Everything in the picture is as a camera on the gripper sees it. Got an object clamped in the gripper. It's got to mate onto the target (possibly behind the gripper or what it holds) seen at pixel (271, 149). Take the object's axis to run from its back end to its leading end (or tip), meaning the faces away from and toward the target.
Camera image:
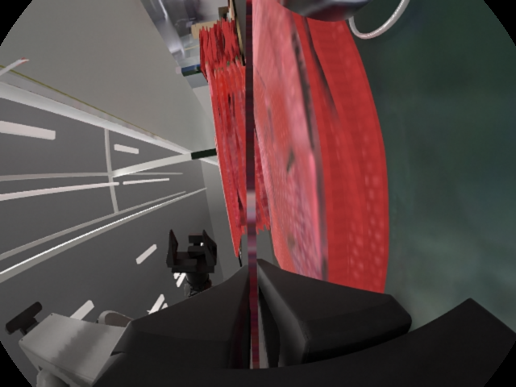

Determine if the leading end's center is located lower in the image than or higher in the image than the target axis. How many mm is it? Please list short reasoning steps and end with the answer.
Leading end at (251, 191), target at (271, 149)
Gap along the axis ≈ 22.8 mm
Pushed straight on, it lands at (280, 186)
Its miss has a component of 38.5 px toward the bottom of the picture
Scale that way ≈ 1.23 px/mm
Offset = 38.5 / 1.23 = 31.3 mm
Answer: lower, 31.3 mm
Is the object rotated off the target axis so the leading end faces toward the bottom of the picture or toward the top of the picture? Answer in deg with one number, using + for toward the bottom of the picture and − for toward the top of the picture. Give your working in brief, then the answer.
Leading end at (251, 191)
10 mm back along its center line: (238, 191)
If it were straight, that would be at (238, 193)
The difference has a component of 1.8 px toward the top of the picture
At about 1.28 px/mm, that's 1.8 / 1.28 = 1.4 mm
Its back end leans asin(1.4 / 10) = 8° that way, so its leading end points toward the bottom of the picture
Answer: +8
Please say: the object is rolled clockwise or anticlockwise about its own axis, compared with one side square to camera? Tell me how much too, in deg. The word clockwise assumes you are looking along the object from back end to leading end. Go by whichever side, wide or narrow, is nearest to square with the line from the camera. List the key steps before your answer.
Across its leading end, its midline runs from (249, 58) to (255, 328)
Square to the camera, that would run from (249, 56) to (254, 326)
So it's rolled about 2° anticlockwise
Answer: anticlockwise, 2°
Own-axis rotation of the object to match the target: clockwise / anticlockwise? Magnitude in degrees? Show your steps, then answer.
Across its leading end, its midline runs from (249, 58) to (255, 328)
Matched to the target, that would run from (249, 49) to (254, 318)
So it's rolled about 7° anticlockwise
Answer: clockwise, 7°
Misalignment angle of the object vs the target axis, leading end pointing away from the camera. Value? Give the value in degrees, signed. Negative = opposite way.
-1
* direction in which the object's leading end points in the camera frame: [1.00, -0.02, 0.05]
